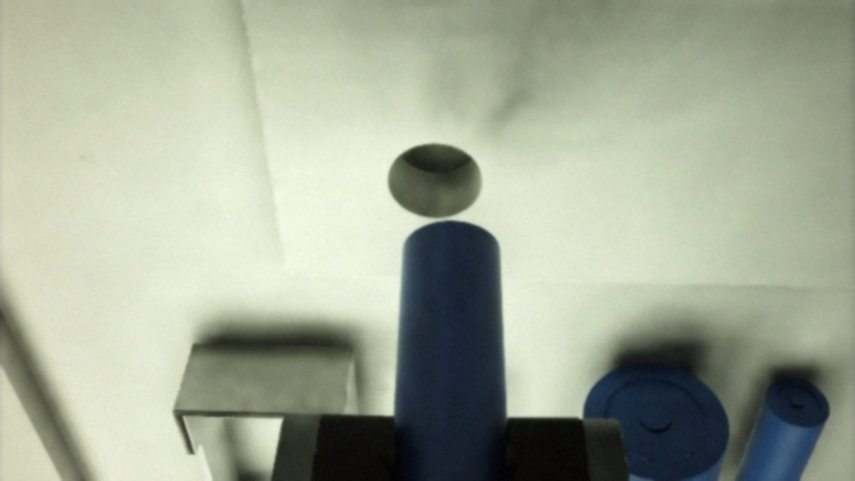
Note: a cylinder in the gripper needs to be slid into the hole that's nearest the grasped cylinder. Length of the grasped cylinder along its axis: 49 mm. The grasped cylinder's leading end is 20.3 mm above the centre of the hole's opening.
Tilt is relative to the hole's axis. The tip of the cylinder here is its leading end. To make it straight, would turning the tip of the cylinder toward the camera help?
No

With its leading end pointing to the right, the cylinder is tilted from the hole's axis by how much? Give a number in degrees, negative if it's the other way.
-1

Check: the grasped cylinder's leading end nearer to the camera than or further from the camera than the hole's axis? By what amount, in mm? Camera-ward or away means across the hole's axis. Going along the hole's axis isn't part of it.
nearer, 2.2 mm

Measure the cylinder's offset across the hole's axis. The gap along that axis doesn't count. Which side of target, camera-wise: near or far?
Near.

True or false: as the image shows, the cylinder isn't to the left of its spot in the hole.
True
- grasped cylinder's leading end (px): [451, 250]
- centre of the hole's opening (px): [435, 182]
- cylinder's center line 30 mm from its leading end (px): [450, 414]
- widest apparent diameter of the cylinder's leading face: 98 px
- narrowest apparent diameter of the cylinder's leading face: 62 px
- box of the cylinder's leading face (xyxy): [402, 218, 500, 280]
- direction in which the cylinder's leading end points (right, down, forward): [0.02, -0.76, 0.64]
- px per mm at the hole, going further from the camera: 4.3
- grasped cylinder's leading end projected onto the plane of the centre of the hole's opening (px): [452, 173]
